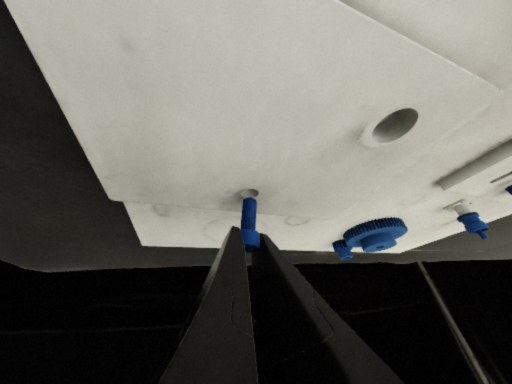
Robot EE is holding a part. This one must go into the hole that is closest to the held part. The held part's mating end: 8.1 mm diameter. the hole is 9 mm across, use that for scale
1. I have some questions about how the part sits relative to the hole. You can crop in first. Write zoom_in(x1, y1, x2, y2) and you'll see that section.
zoom_in(210, 170, 310, 270)
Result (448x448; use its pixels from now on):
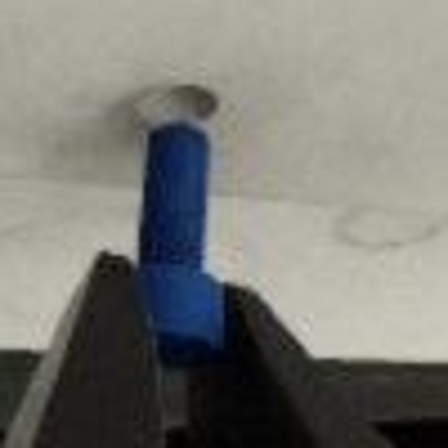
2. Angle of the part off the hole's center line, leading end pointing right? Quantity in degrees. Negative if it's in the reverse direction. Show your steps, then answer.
Leading end at [178, 140]
20 mm back along its center line: [168, 284]
If it were straight, that would be at [189, 285]
The difference has a component of 20.9 px left
At about 8.61 px/mm, that's 20.9 / 8.61 = 2.4 mm
Its rear end leans asin(2.4 / 20) = 7° that way, so its leading end points right
Final answer: 7
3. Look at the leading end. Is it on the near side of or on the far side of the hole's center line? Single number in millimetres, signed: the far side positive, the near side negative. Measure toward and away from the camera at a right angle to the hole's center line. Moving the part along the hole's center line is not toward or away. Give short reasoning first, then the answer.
Leading end at [178, 140], hole at [183, 106]
Gap along the axis ≈ 4.1 mm
Pushed straight in, it lands at [177, 114]
Its miss has a component of 7.2 px to the far side
Scale that way ≈ 4.27 px/mm
Offset = 7.2 / 4.27 = 1.7 mm
Final answer: 1.7
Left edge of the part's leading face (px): [147, 139]
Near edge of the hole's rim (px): [182, 86]
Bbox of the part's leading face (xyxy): [147, 122, 210, 156]
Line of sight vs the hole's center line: 55°
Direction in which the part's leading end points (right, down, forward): [0.04, -0.81, 0.59]
